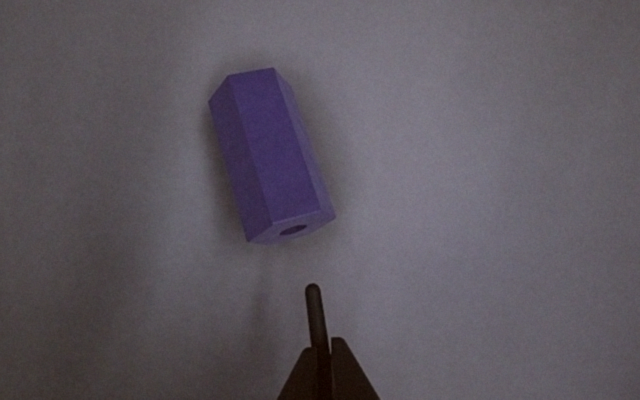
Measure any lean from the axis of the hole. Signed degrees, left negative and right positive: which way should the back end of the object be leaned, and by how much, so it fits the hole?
+9°

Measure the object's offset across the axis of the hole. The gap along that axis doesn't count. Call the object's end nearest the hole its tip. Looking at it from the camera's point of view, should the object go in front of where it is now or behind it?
behind

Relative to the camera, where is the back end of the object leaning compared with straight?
Away from the camera

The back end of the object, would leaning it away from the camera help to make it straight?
No

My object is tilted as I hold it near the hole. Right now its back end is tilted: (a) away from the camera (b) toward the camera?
a
